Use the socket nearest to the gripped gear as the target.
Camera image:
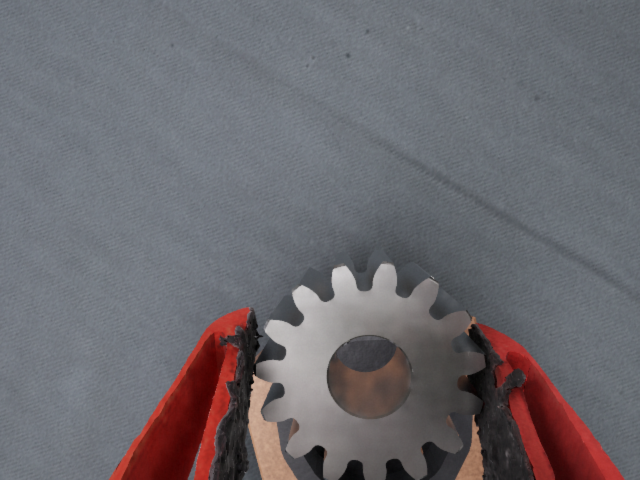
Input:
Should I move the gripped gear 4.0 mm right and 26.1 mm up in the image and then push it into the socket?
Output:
No. That move goes the wrong way. Swing the gripped gear's rear end 5 degrees up in the image, pivoting on its leading end. Move the gripped gear 4.0 mm right and 26.1 mm down in the image. Then guide it straight in.
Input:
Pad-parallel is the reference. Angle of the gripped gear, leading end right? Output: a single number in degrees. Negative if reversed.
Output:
0
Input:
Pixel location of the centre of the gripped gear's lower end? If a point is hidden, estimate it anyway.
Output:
[364, 339]
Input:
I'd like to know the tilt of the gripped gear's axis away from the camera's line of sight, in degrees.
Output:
15 degrees
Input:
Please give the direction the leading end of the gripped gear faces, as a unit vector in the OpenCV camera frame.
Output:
[0.06, -0.06, 1.00]
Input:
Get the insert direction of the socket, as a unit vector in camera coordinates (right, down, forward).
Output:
[0.03, 0.03, 1.00]
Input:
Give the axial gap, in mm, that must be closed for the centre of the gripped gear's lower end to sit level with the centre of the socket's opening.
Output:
24.0 mm
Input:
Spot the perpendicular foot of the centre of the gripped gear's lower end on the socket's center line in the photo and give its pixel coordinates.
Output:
[382, 454]
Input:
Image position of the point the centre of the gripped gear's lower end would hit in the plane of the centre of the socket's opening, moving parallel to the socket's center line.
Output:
[359, 325]
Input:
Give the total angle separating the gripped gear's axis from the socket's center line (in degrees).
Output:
6 degrees
